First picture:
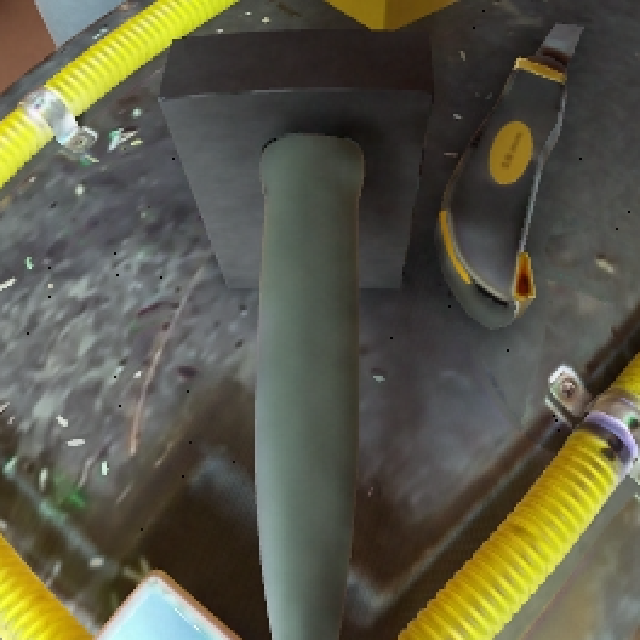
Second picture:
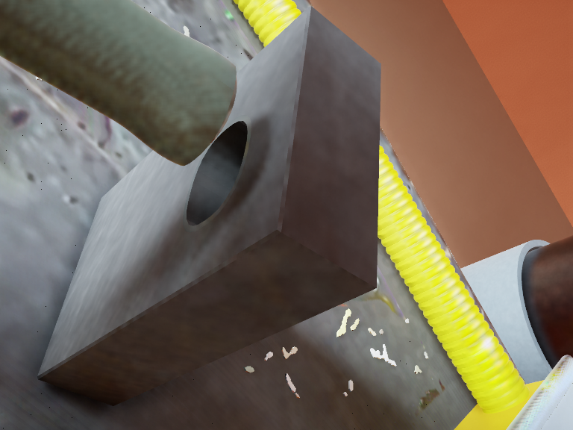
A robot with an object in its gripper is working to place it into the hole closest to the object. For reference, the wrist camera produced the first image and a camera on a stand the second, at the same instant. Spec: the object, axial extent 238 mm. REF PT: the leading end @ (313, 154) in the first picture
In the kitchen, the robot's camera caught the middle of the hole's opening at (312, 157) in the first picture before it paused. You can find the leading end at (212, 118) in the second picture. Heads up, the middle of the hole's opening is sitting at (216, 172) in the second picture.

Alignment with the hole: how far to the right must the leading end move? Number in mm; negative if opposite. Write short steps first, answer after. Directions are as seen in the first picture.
Leading end at (313, 154), hole at (312, 157)
Gap along the axis ≈ 11.7 mm
Pushed straight in, it lands at (315, 122)
Its miss has a component of 1.6 px to the right
Scale that way ≈ 3.69 px/mm
Offset = 1.6 / 3.69 = 0.4 mm
=> -0.4

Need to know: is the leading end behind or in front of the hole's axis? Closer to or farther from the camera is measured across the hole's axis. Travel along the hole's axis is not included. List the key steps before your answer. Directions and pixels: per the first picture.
The first picture: leading end at (313, 154), hole at (312, 157)
The second picture: leading end at (212, 118), hole at (216, 172)
Let g be the gap along the axis, d the offset away from the first picture's camera, and s the offset to the right in the first picture
s ≈ 0.4 mm
In the first picture it looks -0.8 mm out along the axis: 0.77 g + 0.64 d = -0.8
In the second picture it looks -9.4 mm across the axis (down is positive): 0.63 d + 0.78 s = -9.4
Solving: g = 11.8 mm, d = -15.4 mm
=> In front

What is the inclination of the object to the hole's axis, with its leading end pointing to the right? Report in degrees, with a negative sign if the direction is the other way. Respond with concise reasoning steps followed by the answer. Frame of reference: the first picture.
Leading end at (313, 154)
50 mm back along its center line: (307, 324)
If it were straight, that would be at (306, 323)
The difference has a component of 1.1 px to the right
At about 4.45 px/mm, that's 1.1 / 4.45 = 0.2 mm
Its rear end leans asin(0.2 / 50) = 0° that way
=> 0
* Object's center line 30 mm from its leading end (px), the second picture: (84, 36)
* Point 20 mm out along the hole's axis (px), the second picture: (144, 128)
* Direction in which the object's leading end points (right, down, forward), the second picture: [0.76, 0.45, 0.47]
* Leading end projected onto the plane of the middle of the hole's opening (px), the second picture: (255, 146)

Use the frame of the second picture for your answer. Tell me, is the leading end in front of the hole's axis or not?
Yes

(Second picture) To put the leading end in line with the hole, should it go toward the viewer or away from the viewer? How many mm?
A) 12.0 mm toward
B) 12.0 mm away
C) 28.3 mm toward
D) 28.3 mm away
B

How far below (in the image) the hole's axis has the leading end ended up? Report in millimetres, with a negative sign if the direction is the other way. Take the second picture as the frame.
-9.8
